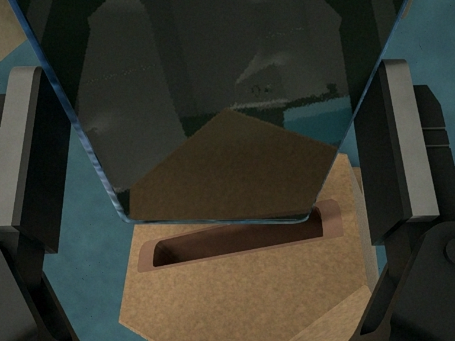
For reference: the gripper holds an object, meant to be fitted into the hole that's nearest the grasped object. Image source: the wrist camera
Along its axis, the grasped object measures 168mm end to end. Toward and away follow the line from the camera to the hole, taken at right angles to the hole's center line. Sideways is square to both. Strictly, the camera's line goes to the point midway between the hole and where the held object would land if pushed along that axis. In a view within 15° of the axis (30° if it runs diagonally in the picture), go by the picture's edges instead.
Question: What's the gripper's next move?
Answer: Tilt the object's rear end 13 degrees left and 24 degrees to the far side, pivoting on its leading end. Then slide it straight in.
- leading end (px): (214, 215)
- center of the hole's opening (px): (232, 237)
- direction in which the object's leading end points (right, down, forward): [-0.02, 0.45, 0.89]
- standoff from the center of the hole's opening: 18.3 mm
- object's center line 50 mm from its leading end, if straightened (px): (148, 136)
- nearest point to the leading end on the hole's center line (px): (214, 215)
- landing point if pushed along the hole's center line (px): (232, 237)
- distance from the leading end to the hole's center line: 0.1 mm
